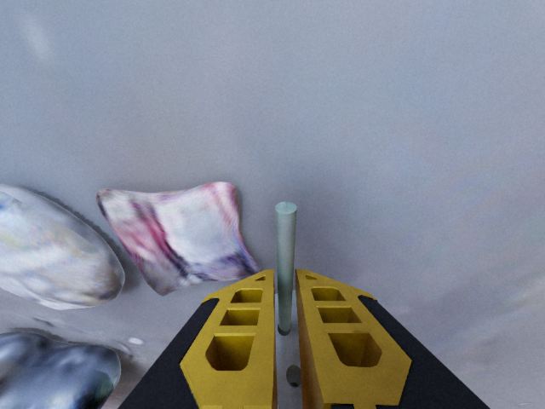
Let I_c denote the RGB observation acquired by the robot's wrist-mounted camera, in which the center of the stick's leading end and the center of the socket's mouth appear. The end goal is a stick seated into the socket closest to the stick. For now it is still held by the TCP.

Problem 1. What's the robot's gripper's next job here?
Swing the stick's tail end 4° to the far side, pivoting on its leading end. Shift the stick 2 mm to the far side. Then push it straight in.
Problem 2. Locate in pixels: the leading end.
(284, 324)
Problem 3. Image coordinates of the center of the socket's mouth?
(284, 328)
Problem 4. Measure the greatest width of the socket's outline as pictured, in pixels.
15
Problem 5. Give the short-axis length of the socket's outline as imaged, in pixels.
13
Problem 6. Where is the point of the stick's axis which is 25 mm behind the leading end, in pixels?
(284, 305)
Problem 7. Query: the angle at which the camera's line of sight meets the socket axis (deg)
25
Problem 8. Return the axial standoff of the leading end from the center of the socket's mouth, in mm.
9
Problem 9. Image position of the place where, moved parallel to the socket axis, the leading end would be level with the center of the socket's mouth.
(285, 331)
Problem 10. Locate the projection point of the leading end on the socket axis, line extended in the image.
(283, 321)
